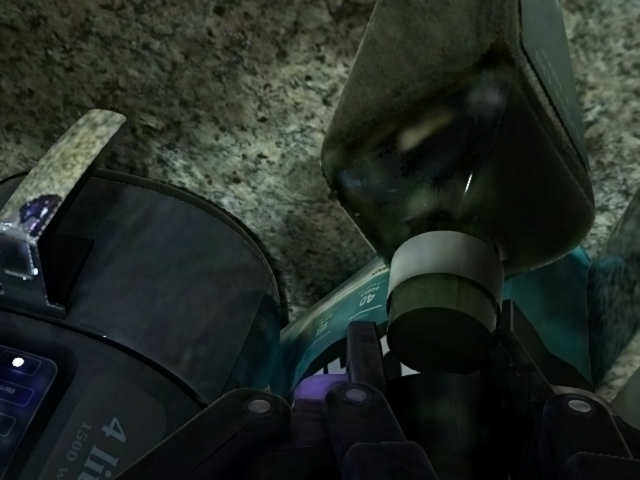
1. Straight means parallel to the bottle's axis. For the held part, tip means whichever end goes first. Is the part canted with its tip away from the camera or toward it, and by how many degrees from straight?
Tip toward the camera, 14°
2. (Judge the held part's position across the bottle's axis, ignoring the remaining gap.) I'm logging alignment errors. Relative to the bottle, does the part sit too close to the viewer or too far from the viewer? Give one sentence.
It sits too far from the viewer.
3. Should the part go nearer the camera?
Yes
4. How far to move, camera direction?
2.2 mm toward the camera.
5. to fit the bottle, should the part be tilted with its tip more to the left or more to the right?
right
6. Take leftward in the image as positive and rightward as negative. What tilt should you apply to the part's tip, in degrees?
-8°
